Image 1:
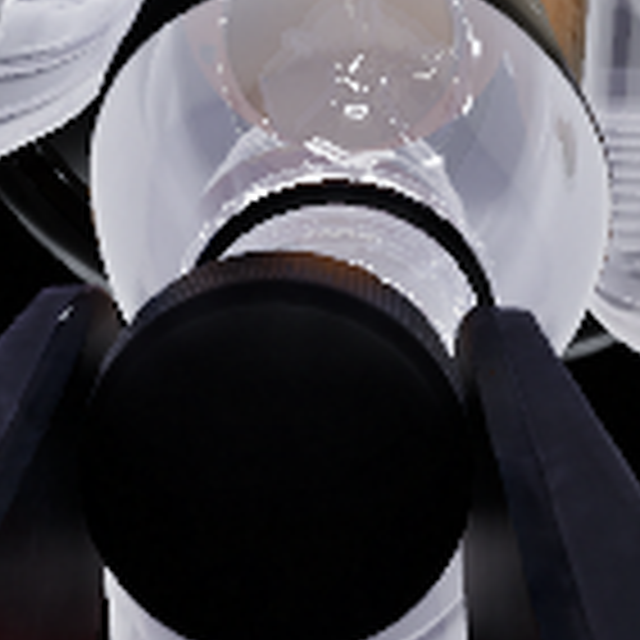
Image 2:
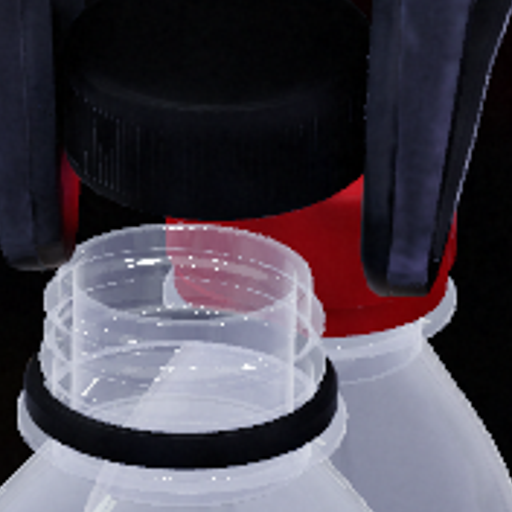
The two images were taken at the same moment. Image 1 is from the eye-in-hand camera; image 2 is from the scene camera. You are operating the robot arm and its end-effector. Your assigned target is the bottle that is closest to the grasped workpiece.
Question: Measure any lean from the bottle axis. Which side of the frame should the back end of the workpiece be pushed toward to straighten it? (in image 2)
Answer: Right
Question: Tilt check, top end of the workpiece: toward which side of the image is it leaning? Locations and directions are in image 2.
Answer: Left
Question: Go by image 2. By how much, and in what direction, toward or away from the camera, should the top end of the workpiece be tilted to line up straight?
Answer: 8° away from the camera
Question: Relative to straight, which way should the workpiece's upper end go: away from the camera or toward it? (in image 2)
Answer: Its upper end should go away from the camera.
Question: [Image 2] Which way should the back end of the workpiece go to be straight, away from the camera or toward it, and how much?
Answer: Away from the camera, 8 degrees.
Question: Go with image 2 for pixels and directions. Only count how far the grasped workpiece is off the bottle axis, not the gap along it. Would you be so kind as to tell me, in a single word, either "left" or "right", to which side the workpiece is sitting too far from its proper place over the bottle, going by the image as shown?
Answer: right
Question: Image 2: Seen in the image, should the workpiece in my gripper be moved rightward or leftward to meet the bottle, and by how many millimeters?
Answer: Leftward, 3.3 mm
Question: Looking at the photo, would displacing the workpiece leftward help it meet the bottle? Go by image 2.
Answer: Yes
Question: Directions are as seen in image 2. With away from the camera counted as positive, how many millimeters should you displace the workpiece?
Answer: 3.1 mm
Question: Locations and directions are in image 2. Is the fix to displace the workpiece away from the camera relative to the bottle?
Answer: Yes
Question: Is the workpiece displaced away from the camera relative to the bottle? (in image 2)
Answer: No
